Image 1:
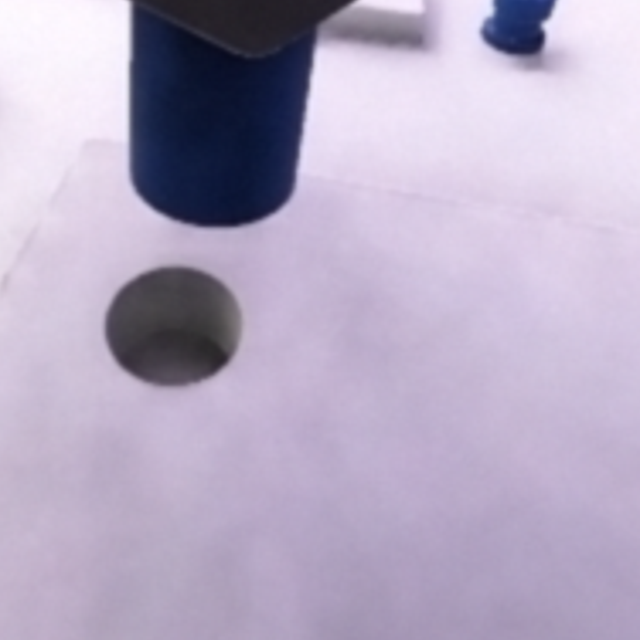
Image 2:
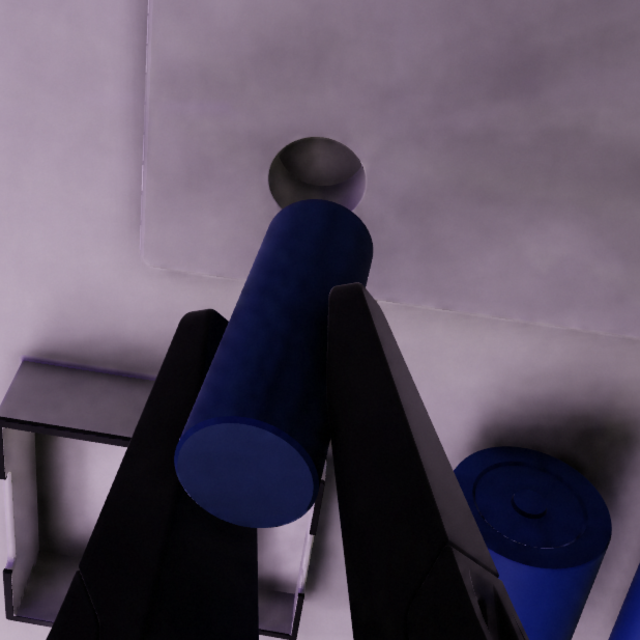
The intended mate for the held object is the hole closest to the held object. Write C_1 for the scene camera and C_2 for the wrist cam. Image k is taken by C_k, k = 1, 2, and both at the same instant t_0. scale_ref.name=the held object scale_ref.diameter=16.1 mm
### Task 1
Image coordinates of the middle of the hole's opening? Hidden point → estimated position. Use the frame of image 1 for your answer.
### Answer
(174, 321)
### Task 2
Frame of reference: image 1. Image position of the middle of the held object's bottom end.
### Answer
(212, 175)
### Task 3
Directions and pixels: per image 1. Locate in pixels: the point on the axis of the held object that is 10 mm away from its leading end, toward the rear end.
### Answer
(219, 88)
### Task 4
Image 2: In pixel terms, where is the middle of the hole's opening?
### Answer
(316, 181)
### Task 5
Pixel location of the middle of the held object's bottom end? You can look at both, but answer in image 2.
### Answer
(319, 245)
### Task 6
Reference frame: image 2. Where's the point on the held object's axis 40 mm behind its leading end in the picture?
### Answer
(262, 421)
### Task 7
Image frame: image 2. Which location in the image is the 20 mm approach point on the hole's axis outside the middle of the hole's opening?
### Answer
(308, 241)
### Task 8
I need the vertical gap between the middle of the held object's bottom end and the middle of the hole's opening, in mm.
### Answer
27.4 mm
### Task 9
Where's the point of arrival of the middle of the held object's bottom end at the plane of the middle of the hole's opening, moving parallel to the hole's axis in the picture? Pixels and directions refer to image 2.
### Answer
(330, 160)
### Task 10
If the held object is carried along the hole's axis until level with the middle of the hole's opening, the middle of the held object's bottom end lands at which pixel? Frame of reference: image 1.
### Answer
(205, 341)
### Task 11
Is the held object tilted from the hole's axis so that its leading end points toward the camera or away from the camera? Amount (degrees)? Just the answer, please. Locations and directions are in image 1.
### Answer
toward, 6°
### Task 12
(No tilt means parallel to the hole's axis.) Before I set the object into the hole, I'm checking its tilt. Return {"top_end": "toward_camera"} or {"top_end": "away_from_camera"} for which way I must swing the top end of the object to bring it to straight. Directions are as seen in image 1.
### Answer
{"top_end": "toward_camera"}
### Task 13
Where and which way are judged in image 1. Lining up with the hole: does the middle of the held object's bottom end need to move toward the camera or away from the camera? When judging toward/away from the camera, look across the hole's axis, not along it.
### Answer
away
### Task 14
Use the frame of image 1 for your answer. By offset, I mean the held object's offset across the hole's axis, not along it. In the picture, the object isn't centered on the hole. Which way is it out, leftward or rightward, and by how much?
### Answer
Rightward, 3.8 mm
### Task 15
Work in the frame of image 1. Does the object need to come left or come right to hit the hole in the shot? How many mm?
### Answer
Left, 3.8 mm
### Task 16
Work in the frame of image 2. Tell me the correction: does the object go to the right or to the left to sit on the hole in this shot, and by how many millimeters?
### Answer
To the left, 1.8 millimeters
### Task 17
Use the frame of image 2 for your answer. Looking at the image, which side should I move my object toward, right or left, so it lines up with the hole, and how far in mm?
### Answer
Left, 1.8 mm
